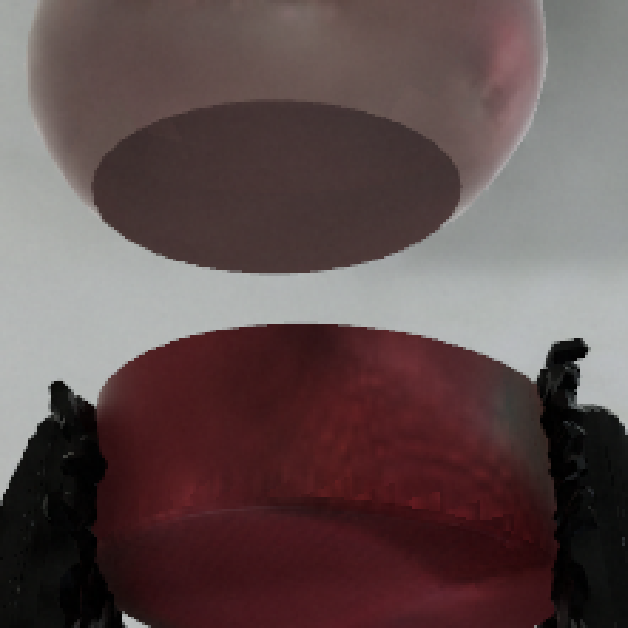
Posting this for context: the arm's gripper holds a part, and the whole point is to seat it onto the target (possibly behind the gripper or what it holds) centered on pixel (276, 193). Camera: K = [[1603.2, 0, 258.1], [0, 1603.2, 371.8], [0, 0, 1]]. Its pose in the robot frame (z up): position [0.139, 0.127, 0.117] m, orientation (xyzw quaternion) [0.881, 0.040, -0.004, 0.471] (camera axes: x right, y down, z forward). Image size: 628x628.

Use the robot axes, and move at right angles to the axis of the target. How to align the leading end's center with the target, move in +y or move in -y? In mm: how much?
+y, 8.4 mm
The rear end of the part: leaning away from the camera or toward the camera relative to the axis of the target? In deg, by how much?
away, 4 degrees
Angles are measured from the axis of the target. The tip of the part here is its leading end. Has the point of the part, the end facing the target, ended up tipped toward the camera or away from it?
Toward the camera
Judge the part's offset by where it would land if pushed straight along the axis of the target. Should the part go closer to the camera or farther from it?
Closer
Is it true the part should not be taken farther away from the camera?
Yes
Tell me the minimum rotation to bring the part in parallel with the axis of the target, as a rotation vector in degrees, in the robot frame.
[-4, 0, 0]
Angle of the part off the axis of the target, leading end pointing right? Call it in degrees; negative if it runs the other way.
0
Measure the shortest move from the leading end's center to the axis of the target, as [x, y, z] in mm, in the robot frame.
[-5.0, 8.4, 0.0]
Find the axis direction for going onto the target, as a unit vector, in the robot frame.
[0.00, 0.00, -1.00]
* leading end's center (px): x=326, y=424
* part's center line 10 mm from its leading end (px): x=323, y=547
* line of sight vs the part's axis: 62 degrees
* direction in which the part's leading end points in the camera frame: [0.05, -0.87, 0.49]
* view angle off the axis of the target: 50 degrees
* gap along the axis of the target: 15.0 mm
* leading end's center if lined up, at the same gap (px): x=267, y=356
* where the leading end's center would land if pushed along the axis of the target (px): x=330, y=265
